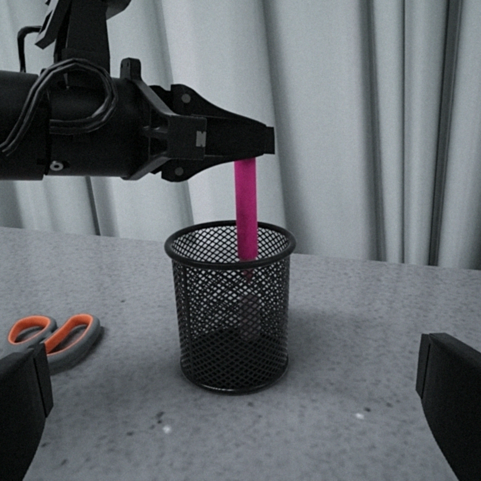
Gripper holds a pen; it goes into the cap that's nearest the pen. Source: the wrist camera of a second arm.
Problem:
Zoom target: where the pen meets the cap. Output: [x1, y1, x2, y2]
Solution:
[180, 240, 280, 340]
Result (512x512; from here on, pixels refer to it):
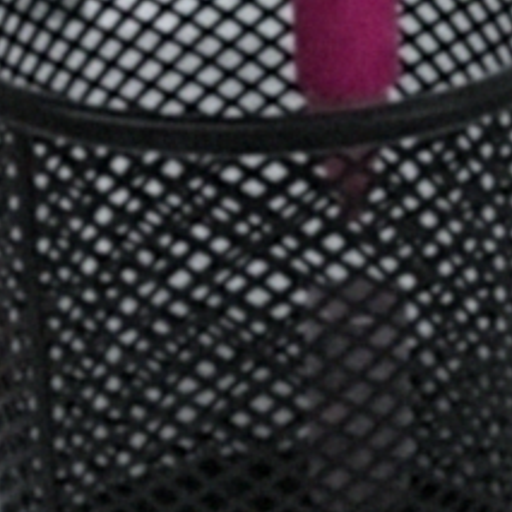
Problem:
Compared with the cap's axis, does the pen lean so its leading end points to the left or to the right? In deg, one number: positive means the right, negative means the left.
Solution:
1
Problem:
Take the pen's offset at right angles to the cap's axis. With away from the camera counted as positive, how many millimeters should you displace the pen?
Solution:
7.9 mm
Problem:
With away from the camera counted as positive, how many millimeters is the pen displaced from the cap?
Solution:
-7.9 mm
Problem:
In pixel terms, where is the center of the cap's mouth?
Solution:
(356, 298)
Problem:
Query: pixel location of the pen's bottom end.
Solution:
(351, 218)
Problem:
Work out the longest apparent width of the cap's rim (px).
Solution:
91 px
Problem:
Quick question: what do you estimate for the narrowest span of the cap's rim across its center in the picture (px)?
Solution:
42 px
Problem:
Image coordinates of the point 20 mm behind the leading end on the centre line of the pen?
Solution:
(347, 95)
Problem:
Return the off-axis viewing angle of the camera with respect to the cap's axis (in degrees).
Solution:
63°
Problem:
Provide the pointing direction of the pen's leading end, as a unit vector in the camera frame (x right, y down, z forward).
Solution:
[0.03, 0.94, 0.33]
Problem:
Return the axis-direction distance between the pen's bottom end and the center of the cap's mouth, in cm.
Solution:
1.76 cm
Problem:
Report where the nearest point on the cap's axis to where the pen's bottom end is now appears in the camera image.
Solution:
(354, 196)
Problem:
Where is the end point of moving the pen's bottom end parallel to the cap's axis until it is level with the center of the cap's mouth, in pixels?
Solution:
(353, 322)
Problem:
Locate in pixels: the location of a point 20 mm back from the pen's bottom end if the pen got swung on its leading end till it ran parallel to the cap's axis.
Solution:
(348, 95)
